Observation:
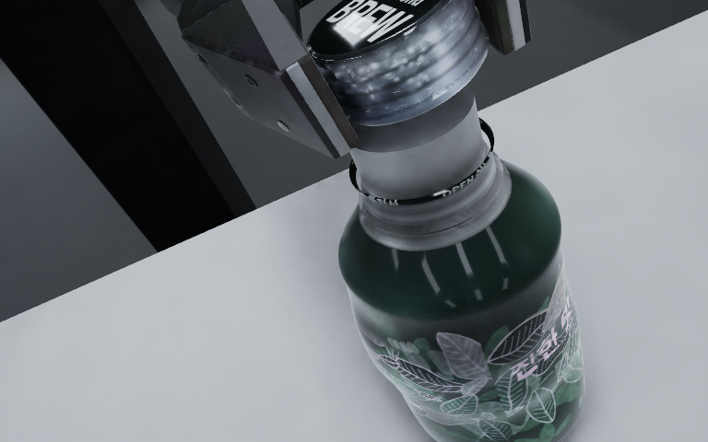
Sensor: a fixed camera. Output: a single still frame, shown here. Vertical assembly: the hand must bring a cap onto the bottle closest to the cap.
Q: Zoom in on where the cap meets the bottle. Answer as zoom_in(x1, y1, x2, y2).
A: zoom_in(260, 0, 580, 320)
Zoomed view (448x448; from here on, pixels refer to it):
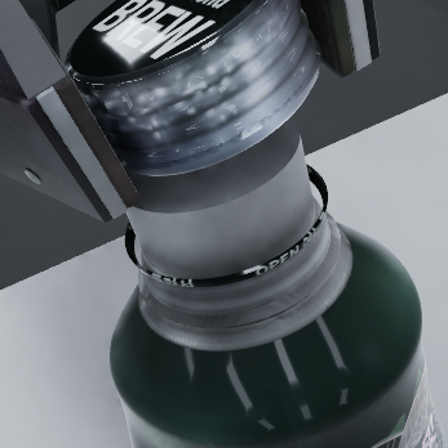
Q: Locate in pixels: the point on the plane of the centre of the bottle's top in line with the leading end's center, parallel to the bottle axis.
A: [223, 152]
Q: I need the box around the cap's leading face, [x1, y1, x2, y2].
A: [110, 39, 323, 181]
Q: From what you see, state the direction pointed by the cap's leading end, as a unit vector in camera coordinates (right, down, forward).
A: [0.44, 0.66, 0.61]
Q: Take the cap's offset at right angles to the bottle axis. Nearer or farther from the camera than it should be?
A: nearer
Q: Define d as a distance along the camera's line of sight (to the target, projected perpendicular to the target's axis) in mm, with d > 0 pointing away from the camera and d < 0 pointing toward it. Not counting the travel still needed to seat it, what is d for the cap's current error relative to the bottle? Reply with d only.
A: -1.3
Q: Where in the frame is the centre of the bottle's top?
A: [204, 154]
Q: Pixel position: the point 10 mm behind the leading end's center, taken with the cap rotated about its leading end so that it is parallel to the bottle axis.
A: [195, 50]
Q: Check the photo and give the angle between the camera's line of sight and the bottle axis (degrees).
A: 60
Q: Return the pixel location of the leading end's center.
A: [210, 106]
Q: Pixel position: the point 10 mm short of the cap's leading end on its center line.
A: [187, 54]
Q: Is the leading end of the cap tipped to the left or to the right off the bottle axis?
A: right
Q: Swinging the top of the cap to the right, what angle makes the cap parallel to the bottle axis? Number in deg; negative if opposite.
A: 8
